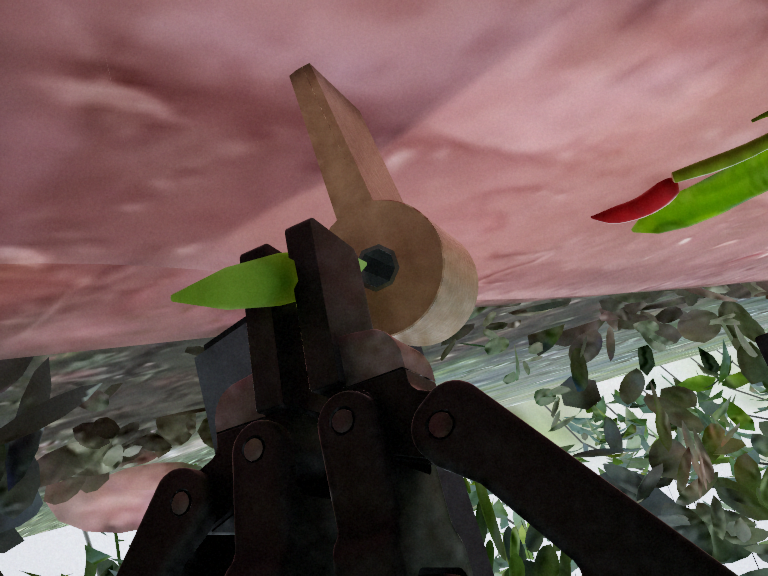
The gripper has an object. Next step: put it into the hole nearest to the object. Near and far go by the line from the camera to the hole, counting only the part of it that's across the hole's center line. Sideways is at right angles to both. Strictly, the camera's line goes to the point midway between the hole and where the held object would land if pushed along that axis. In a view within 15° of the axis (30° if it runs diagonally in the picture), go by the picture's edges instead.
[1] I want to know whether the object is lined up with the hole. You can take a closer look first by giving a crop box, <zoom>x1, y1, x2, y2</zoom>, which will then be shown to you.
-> <zoom>320, 210, 420, 310</zoom>
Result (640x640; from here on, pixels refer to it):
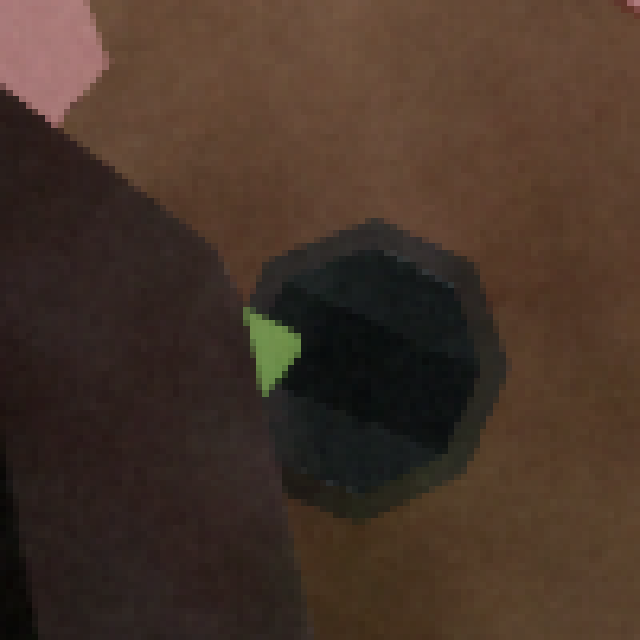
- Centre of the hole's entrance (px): x=360, y=370

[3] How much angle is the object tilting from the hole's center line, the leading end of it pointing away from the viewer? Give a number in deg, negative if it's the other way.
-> 10
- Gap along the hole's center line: 4.3 mm
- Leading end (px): x=292, y=344
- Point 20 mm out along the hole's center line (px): x=180, y=292

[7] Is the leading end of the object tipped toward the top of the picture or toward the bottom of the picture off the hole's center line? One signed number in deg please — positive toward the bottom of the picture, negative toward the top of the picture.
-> -10

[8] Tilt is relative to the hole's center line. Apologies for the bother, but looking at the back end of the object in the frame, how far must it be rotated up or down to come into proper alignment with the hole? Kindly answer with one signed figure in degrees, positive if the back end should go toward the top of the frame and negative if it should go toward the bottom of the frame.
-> +10°
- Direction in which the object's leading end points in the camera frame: [0.29, -0.10, 0.95]

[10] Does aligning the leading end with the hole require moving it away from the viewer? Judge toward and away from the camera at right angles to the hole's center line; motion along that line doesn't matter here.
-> No

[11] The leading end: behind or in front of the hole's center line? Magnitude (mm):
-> Behind, 1.8 mm
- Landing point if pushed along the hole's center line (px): x=328, y=359
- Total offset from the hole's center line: 1.8 mm
